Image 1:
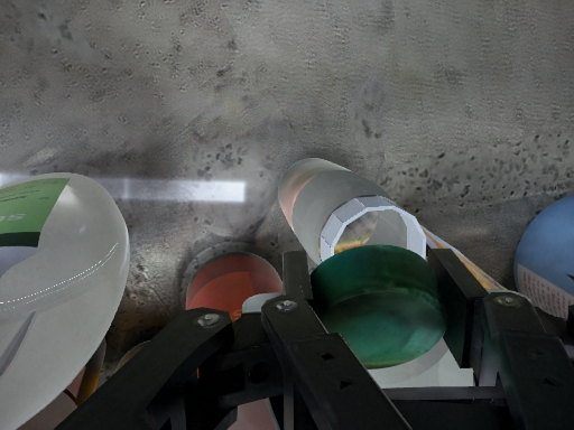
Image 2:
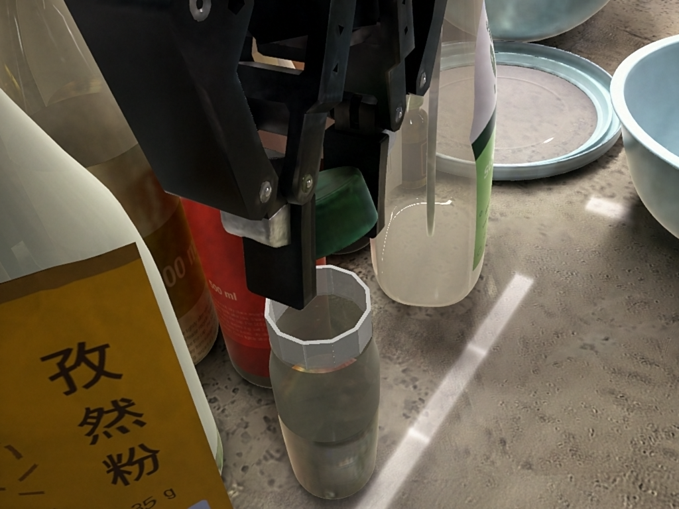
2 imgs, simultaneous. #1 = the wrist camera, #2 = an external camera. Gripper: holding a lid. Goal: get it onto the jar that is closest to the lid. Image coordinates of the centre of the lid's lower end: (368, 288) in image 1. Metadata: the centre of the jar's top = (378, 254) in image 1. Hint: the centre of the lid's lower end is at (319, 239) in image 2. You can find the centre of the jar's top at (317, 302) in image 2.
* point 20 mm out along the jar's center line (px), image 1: (401, 276)
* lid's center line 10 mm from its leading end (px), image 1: (372, 313)
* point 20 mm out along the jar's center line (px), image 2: (311, 260)
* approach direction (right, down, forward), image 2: [0.07, 0.72, 0.69]
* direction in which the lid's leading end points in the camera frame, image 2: [0.36, 0.87, 0.35]
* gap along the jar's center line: 18.9 mm
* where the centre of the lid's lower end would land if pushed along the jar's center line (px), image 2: (324, 279)
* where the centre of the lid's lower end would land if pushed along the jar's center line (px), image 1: (350, 266)

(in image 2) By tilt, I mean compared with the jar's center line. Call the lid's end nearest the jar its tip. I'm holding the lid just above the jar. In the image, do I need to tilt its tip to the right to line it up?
No

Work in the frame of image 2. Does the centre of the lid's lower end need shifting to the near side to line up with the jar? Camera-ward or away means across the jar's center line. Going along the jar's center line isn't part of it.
yes

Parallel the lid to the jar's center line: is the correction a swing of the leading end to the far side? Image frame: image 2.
yes

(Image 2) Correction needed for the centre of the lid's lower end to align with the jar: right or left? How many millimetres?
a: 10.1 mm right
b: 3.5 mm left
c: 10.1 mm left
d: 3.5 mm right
b

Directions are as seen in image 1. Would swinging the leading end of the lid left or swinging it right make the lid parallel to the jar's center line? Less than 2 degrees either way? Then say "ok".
left

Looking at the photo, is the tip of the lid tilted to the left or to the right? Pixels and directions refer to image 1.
To the right.
